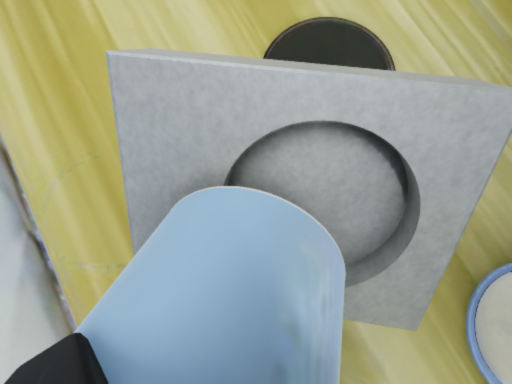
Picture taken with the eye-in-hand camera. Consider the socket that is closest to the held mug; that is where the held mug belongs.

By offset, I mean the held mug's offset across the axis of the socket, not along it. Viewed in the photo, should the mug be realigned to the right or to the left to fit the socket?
Right

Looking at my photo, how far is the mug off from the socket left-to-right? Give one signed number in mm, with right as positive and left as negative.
-26.1 mm

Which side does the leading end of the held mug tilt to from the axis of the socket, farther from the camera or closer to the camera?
Closer

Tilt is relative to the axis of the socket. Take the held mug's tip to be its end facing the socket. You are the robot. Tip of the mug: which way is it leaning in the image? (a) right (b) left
a

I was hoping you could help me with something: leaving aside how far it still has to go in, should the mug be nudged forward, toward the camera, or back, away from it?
forward

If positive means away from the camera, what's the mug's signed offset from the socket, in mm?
+20.7 mm

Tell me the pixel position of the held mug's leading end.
(249, 261)

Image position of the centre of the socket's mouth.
(315, 217)

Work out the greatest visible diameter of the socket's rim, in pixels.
201 px

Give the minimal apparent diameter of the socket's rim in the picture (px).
169 px

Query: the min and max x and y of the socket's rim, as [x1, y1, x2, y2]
[220, 120, 420, 290]

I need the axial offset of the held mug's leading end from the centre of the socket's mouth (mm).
8.3 mm

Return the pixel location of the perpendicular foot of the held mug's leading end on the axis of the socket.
(315, 228)

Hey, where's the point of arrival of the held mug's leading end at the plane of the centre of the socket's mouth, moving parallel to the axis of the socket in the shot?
(252, 249)

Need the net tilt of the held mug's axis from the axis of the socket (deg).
12°

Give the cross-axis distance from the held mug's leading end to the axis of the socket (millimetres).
33.3 mm
